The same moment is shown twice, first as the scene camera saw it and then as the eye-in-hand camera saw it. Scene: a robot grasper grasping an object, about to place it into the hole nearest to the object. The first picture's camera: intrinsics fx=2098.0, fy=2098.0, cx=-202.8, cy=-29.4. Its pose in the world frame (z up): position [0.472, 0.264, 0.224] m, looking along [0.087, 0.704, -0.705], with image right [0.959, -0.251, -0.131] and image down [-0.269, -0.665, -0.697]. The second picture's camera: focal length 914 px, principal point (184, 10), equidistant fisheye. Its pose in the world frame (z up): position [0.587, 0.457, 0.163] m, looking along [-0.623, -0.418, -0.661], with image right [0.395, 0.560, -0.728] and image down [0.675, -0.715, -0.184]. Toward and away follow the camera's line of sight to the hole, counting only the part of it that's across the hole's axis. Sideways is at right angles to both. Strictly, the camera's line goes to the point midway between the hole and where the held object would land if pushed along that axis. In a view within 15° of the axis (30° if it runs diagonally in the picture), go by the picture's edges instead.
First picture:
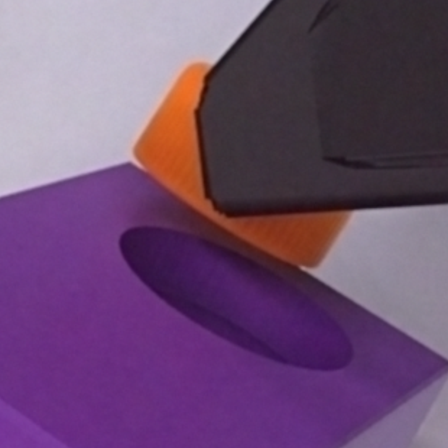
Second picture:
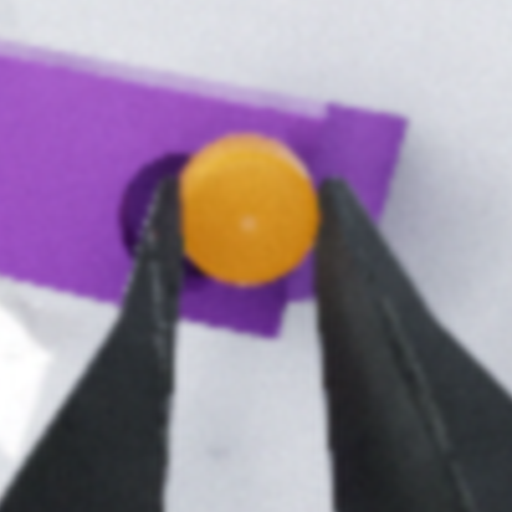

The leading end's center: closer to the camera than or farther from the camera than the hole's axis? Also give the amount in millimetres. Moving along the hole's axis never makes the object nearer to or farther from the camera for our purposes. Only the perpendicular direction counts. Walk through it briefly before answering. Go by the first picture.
The first picture: leading end at (224, 208), hole at (235, 295)
The second picture: leading end at (244, 198), hole at (190, 223)
Let g be the gap along the axis, d the offset away from the first picture's camera, and s the offset to the right in the first picture
s ≈ -4.7 mm
In the first picture it looks 7.0 mm out along the axis: 0.95 g + 0.33 d = 7.0
In the second picture it looks 5.5 mm across the axis (right is positive): 0.84 d + 0.55 s = 5.5
Solving: g = 4.0 mm, d = 9.6 mm
So: 9.6 mm farther
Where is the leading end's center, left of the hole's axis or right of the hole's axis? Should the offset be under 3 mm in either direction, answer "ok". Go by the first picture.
Left
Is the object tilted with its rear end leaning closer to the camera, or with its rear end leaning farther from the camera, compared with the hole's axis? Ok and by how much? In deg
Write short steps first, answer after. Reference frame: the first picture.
If it were straight, the object would be seen about 73° from end-on
It's seen about 81° from end-on
Its rear end leans 81 - 73 = 8° farther from the camera, so its leading end points closer to the camera
So: 8 deg farther
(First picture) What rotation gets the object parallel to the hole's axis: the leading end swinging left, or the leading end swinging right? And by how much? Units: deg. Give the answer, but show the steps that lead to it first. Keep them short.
Leading end at (224, 208)
10 mm back along its center line: (279, 122)
If it were straight, that would be at (269, 120)
The difference has a component of 9.2 px right
At about 10.63 px/mm, that's 9.2 / 10.63 = 0.9 mm
Its rear end leans asin(0.9 / 10) = 5° that way, so its leading end points left
So: 5 deg right
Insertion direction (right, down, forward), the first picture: [-0.38, 0.88, 0.28]
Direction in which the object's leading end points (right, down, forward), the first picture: [-0.50, 0.85, 0.16]
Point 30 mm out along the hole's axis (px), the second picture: (154, 283)
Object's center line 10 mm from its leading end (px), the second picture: (248, 220)
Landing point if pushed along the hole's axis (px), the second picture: (246, 192)
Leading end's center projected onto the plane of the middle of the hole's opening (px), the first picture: (205, 243)
